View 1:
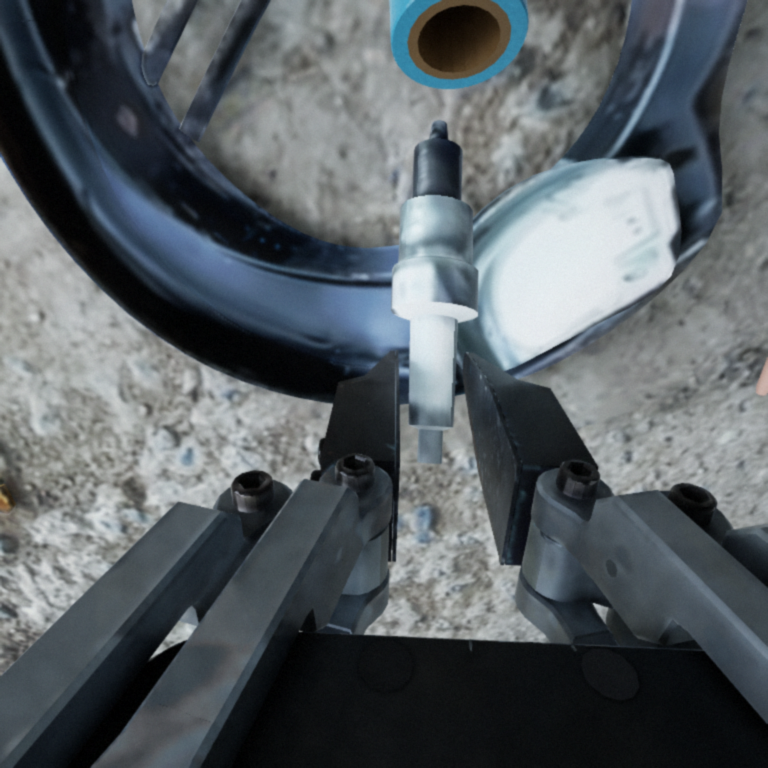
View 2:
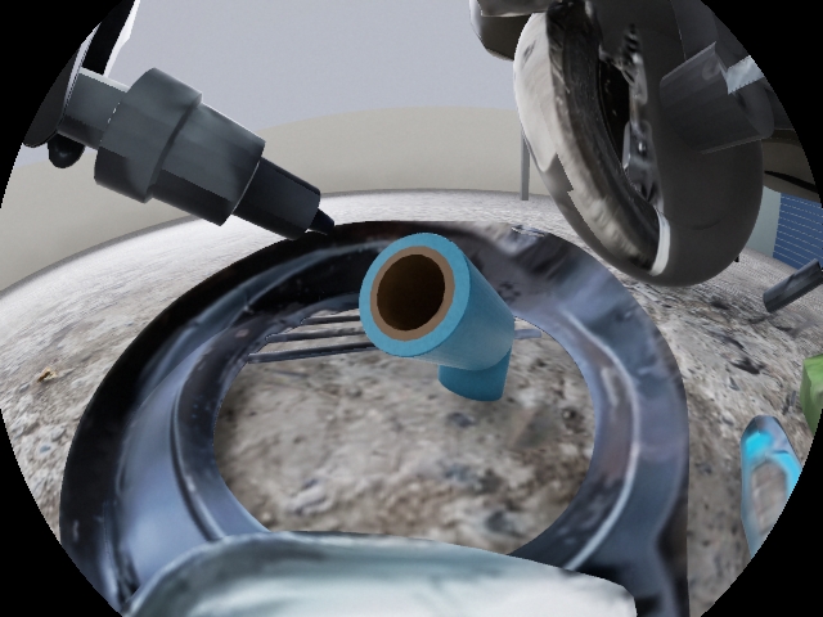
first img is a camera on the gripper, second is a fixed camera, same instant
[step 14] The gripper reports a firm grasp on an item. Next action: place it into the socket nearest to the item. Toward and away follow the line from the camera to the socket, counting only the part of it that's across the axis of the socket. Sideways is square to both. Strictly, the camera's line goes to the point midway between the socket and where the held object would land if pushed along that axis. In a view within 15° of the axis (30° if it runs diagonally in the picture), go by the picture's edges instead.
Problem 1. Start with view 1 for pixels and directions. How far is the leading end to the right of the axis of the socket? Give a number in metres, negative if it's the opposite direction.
-0.006

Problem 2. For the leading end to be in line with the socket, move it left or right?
right

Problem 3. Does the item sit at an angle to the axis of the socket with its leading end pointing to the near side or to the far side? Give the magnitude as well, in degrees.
1° to the near side

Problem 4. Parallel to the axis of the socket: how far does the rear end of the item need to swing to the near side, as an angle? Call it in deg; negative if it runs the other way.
1

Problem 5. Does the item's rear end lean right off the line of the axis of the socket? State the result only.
no

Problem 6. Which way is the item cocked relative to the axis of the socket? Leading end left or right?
right

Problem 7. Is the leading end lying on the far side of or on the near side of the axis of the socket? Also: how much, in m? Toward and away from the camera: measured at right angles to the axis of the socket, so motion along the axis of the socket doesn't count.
0.006 m to the near side

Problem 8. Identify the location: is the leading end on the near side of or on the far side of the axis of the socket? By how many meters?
0.006 m to the near side
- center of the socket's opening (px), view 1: [458, 41]
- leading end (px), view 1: [439, 124]
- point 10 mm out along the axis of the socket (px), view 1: [460, 74]
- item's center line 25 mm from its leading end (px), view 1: [437, 217]
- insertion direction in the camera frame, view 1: [-0.03, -0.99, 0.13]
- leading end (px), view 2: [329, 226]
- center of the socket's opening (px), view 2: [408, 291]
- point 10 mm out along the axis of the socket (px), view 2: [388, 279]
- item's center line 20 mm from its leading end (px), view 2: [255, 187]
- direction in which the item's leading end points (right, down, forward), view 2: [0.56, 0.23, 0.79]
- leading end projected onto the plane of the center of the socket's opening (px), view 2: [396, 269]
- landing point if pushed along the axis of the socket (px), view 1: [434, 25]
